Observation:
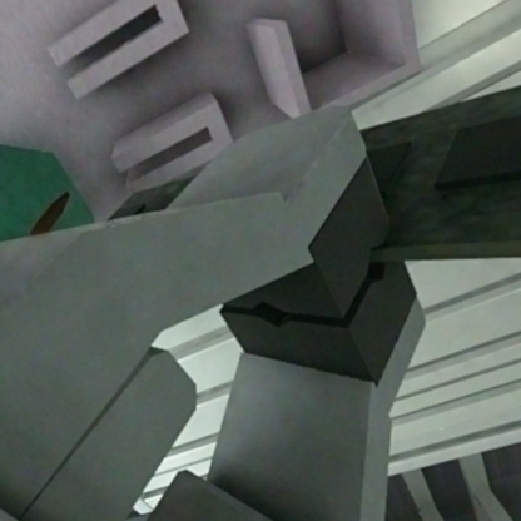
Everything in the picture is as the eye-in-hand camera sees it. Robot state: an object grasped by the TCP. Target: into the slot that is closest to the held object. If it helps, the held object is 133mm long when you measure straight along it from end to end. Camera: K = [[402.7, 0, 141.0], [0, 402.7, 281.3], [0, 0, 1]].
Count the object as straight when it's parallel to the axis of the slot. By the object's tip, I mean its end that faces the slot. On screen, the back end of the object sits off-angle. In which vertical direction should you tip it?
Up
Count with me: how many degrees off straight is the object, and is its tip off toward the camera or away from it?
26 degrees, away from the camera.
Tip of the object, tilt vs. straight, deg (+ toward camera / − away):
-26°
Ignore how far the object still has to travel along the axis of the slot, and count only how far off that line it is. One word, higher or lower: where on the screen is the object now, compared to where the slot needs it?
lower
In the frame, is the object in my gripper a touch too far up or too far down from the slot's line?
down
